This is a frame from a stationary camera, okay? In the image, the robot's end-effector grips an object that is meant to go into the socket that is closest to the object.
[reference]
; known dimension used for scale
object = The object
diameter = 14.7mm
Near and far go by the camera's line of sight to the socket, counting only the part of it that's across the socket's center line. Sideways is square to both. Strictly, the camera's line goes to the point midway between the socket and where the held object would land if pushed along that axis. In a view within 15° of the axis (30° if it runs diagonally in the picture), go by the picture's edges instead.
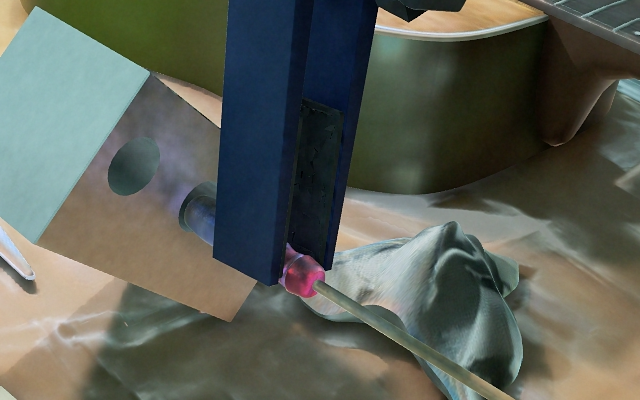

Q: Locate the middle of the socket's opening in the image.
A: (200, 206)

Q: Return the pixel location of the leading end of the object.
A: (195, 209)

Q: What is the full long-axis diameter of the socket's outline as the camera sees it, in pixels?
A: 58 px

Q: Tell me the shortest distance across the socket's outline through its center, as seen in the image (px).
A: 34 px

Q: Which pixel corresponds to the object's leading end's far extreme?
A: (205, 216)

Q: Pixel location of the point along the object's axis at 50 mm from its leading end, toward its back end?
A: (299, 274)

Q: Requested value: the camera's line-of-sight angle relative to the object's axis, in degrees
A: 48°

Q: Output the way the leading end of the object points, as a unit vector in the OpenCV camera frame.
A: [-0.72, -0.39, 0.57]

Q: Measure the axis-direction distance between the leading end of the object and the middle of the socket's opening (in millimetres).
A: 3.1 mm

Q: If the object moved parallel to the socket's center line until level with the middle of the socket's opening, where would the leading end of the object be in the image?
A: (189, 205)

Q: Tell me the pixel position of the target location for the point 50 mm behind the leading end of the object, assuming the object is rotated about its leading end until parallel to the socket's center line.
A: (303, 282)

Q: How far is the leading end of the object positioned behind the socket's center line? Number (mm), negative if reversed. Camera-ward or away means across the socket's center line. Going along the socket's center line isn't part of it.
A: -5.5

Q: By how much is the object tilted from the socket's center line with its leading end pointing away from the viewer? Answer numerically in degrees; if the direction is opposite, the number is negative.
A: 5

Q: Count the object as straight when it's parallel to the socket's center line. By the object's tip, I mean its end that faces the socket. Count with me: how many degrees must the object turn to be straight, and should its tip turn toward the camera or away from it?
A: 5 degrees, toward the camera.

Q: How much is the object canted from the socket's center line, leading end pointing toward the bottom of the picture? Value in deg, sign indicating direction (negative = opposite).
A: 2

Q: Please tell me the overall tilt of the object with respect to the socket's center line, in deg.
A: 5°
